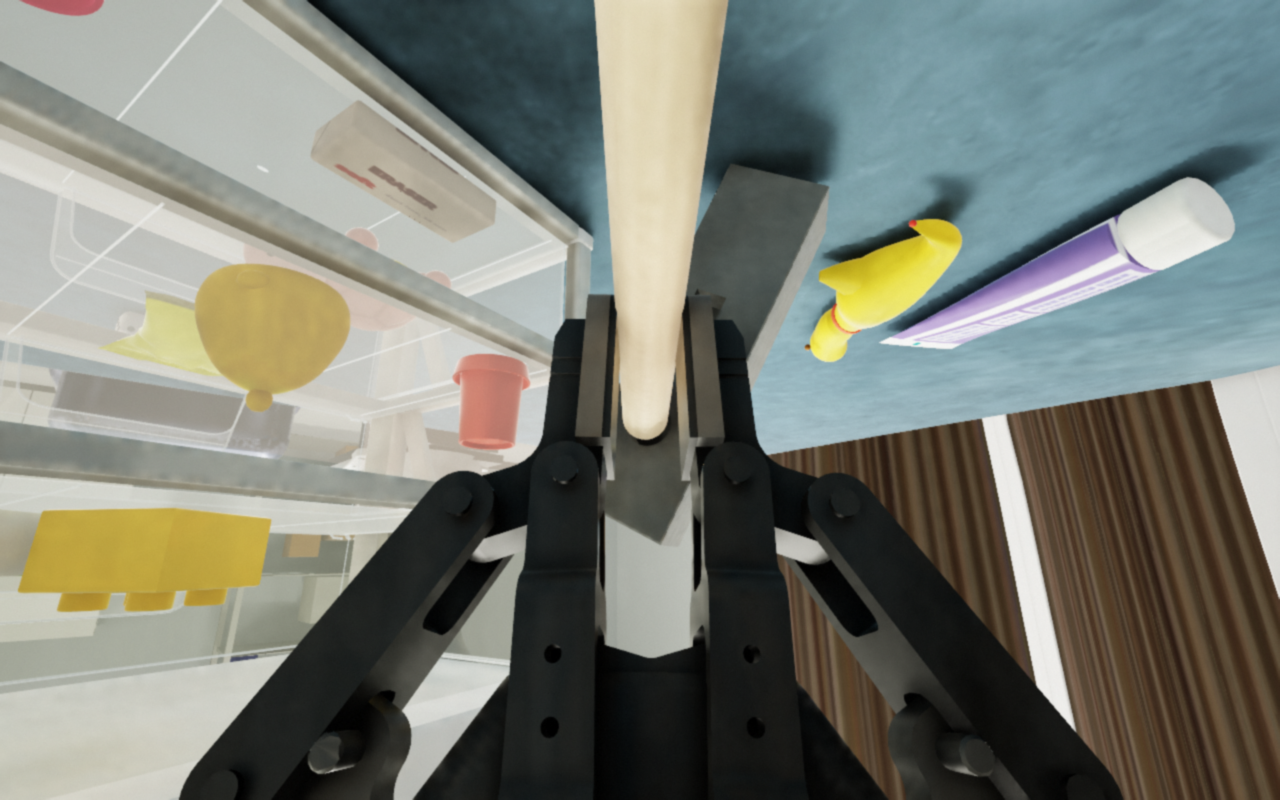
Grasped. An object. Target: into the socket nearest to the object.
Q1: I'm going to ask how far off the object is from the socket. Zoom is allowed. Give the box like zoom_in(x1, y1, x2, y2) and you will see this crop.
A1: zoom_in(540, 350, 690, 500)
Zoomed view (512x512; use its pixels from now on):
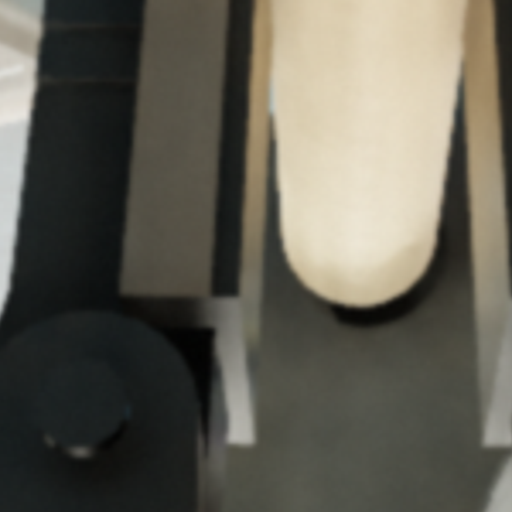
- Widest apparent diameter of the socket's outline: 160 px
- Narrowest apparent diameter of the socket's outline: 149 px
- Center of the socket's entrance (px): (368, 248)
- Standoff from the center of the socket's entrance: 0.0041 m
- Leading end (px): (358, 240)
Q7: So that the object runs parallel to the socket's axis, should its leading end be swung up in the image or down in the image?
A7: Up
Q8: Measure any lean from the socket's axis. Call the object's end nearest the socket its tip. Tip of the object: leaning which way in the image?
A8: Left
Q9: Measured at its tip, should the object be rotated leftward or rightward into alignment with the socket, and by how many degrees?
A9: Rightward, 16°
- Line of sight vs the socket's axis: 20 degrees
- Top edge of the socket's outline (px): (368, 171)
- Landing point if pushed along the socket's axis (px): (369, 250)
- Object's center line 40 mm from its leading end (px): (365, 59)
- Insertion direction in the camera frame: [0.27, 0.28, 0.92]
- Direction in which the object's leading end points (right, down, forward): [0.00, 0.40, 0.92]
